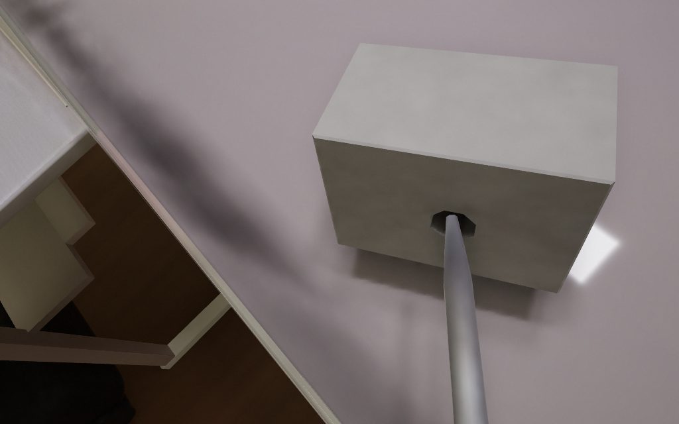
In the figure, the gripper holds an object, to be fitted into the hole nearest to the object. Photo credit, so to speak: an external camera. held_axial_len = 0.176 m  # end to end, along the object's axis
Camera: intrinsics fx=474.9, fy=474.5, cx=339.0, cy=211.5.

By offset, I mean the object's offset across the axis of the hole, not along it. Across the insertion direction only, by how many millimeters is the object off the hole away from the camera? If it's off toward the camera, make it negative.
-9.4 mm
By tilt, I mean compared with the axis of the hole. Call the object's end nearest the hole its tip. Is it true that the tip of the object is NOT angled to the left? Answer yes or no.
no
